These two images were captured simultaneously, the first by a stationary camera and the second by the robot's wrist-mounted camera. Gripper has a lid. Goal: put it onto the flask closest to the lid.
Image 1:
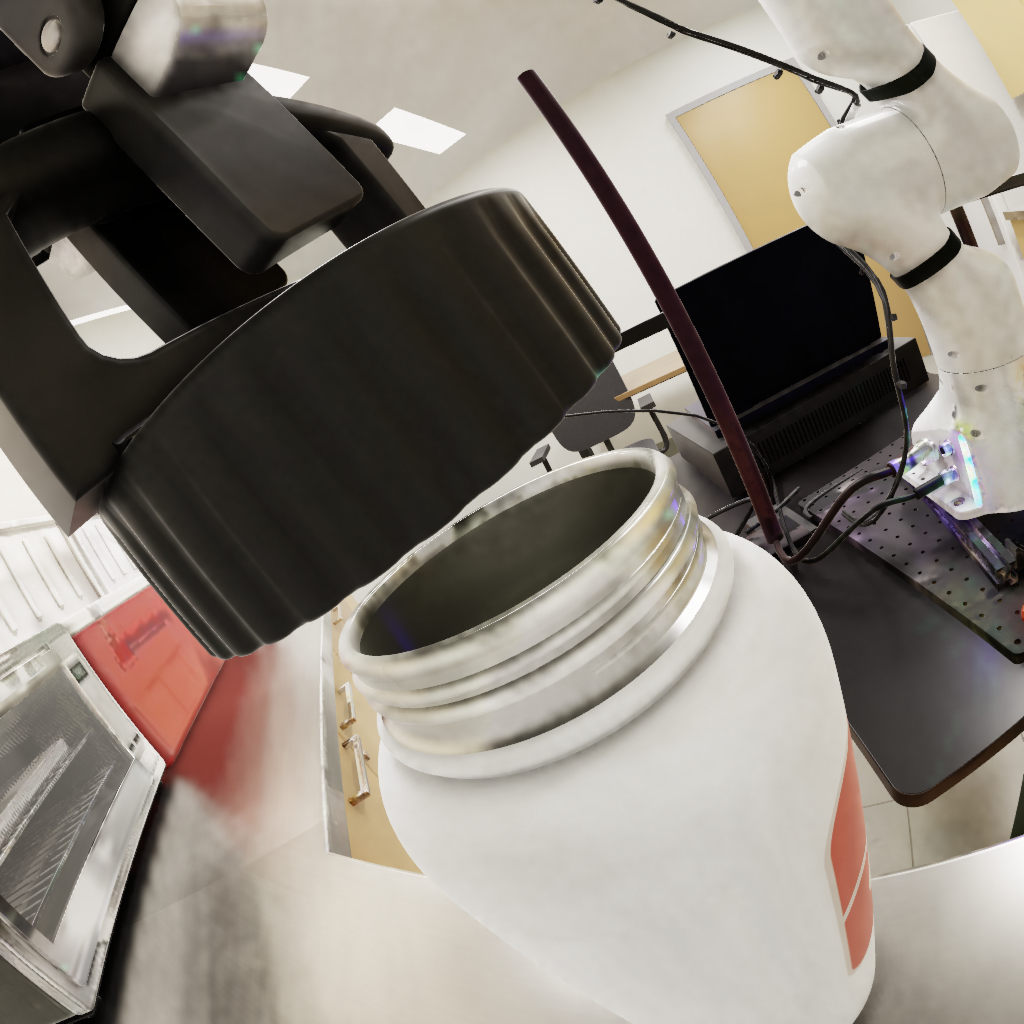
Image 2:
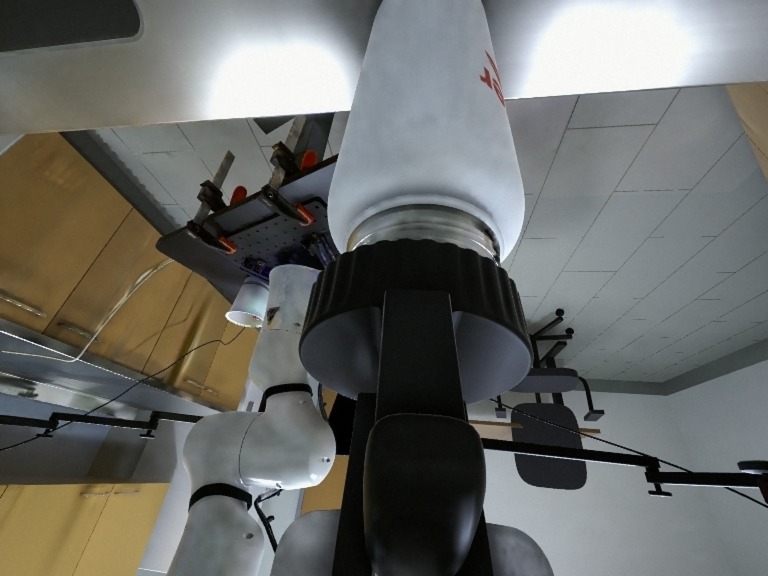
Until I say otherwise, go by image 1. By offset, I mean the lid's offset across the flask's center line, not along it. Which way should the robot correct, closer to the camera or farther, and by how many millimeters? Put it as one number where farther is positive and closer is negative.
+11.9 mm
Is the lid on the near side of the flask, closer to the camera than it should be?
Yes
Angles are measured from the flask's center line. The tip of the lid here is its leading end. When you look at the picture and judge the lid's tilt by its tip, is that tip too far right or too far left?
The tip is too far right.
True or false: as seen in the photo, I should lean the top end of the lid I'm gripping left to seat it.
False
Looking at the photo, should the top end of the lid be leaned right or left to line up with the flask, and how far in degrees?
Right, 6°
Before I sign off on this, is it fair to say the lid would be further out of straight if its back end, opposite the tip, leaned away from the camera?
No
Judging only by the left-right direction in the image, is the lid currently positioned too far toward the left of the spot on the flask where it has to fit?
Yes
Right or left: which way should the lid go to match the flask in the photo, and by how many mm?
Right, 6.7 mm
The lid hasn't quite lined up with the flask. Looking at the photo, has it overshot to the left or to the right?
It has overshot to the left.
